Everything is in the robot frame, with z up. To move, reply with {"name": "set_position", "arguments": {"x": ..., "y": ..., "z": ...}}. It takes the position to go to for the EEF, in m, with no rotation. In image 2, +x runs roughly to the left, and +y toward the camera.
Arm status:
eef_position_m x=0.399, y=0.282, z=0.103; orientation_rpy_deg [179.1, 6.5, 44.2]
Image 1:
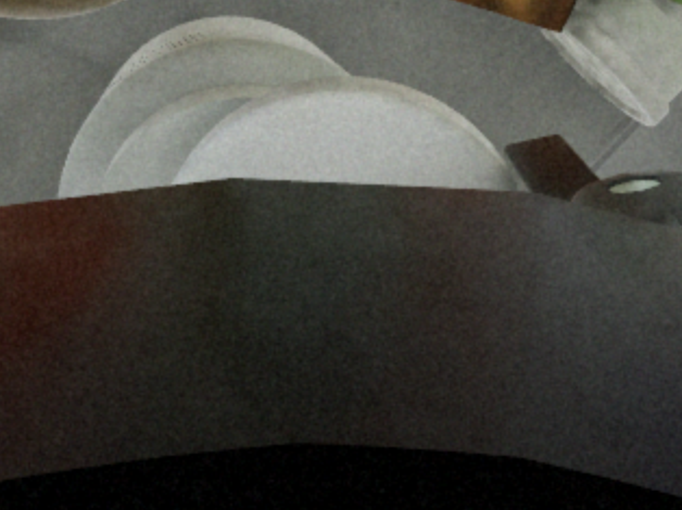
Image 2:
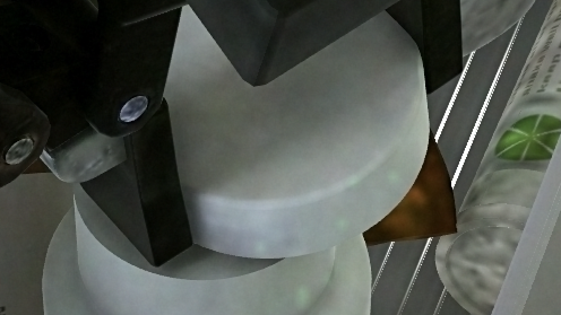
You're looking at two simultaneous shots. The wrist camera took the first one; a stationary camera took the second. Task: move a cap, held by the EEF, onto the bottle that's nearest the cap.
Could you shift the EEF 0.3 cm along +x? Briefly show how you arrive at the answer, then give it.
Now at x=0.399, y=0.282, z=0.103
Move by x=0.003, y=0.000, z=0.000
x: 0.399 + 0.003 = 0.402
y: 0.282 + 0.000 = 0.282
z: 0.103 + 0.000 = 0.103
=> {"name": "set_position", "arguments": {"x": 0.402, "y": 0.282, "z": 0.103}}
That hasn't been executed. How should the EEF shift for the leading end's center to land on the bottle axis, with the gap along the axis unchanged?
{"name": "set_position", "arguments": {"x": 0.409, "y": 0.289, "z": 0.103}}
